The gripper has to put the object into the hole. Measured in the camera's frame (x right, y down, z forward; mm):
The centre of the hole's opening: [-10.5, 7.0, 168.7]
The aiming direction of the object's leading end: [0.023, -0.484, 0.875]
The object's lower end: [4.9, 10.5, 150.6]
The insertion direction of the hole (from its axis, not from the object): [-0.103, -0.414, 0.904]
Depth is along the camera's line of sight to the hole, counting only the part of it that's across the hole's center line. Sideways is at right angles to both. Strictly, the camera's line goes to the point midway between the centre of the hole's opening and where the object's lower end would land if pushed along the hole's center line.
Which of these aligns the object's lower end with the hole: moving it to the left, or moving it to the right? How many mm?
14 mm left
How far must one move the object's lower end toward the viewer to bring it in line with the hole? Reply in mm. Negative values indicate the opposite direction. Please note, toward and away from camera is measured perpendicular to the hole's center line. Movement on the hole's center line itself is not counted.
-2
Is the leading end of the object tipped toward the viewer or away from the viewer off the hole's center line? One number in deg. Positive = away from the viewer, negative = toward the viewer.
-3
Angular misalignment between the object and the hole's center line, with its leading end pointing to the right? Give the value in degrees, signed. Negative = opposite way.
8
